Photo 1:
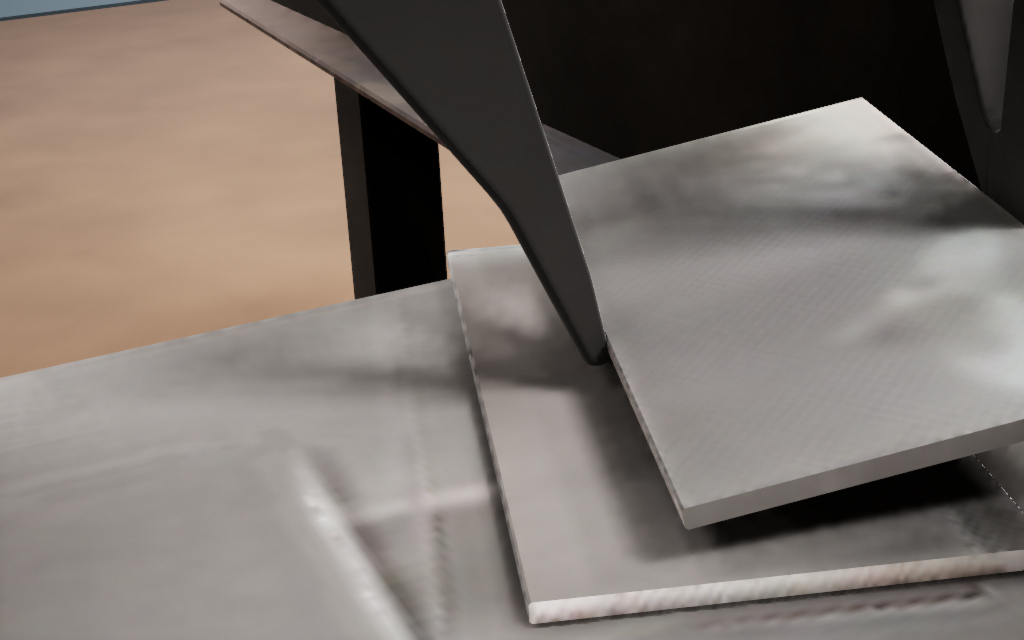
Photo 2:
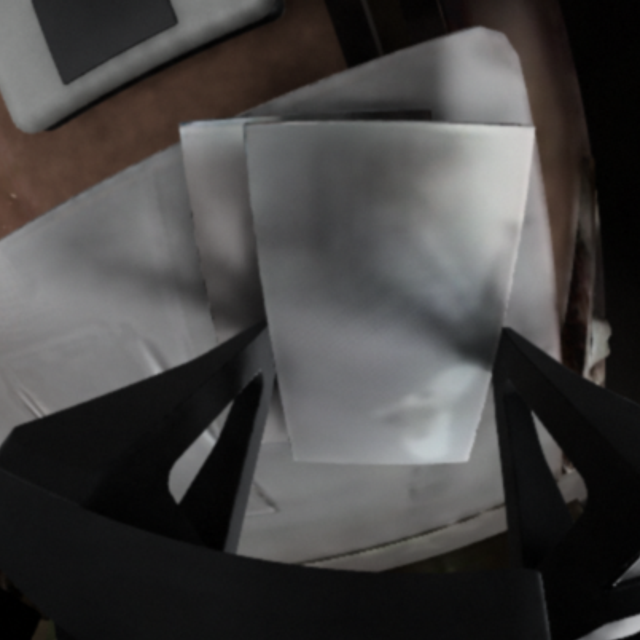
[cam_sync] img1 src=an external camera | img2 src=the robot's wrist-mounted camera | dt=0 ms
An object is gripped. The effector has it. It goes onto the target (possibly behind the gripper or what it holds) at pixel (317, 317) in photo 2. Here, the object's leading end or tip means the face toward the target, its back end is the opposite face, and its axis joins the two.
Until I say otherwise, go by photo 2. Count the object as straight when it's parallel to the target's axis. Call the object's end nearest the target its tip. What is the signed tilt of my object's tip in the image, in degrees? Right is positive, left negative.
10°

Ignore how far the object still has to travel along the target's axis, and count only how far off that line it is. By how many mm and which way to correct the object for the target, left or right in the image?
17.0 mm left

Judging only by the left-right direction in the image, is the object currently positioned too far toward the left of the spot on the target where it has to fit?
No
